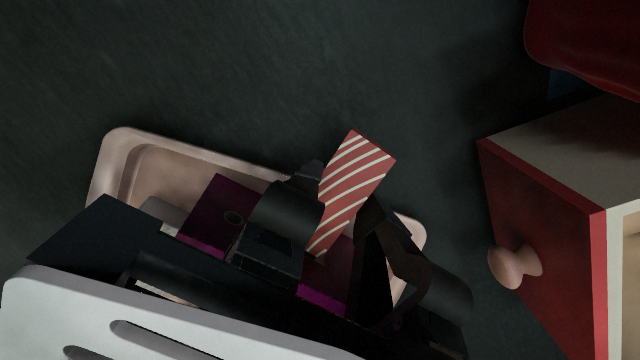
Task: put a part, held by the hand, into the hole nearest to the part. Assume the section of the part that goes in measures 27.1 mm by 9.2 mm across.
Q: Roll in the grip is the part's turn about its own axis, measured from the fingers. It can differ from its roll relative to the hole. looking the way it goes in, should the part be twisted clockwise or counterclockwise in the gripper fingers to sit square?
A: counterclockwise
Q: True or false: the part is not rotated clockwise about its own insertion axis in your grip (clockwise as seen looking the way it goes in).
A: False
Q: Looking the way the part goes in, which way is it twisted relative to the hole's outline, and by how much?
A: Clockwise, 11.5°
